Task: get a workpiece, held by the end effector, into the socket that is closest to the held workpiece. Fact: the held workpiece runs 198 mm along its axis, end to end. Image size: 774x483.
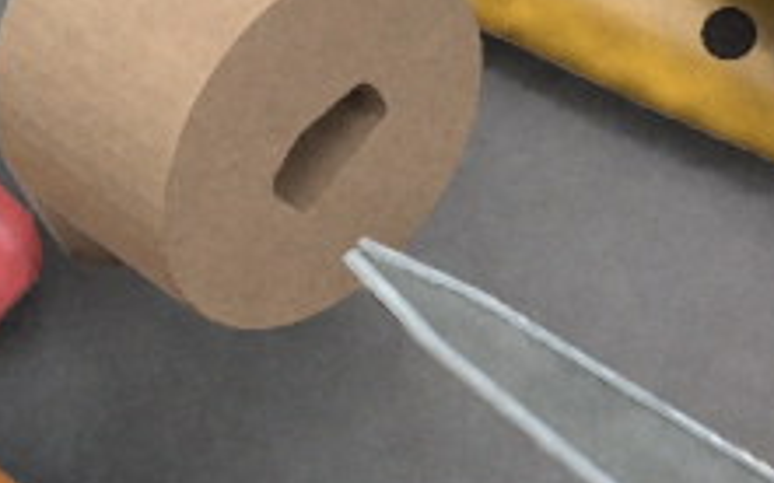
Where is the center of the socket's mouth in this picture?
[326, 144]
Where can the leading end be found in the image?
[353, 250]
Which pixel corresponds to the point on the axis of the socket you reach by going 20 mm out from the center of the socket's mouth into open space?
[498, 258]
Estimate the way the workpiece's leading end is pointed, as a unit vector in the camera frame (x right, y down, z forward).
[-0.61, -0.52, 0.59]
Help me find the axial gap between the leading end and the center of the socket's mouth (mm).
8.7
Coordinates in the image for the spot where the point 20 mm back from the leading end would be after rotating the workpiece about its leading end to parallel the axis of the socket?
[530, 371]
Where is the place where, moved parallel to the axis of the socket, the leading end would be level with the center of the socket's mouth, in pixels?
[282, 201]
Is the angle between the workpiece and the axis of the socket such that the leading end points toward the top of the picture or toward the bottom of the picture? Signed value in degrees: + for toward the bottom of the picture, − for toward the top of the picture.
-1.0
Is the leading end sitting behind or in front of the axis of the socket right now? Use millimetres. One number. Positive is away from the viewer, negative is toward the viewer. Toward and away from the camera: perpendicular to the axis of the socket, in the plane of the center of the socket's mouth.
-0.5
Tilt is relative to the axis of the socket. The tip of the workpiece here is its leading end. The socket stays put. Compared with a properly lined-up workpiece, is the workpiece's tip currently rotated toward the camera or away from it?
The tip is rotated 4.9° toward the camera.
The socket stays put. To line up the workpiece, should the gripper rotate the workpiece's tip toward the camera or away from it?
Rotate the tip 4.9° away from the camera.
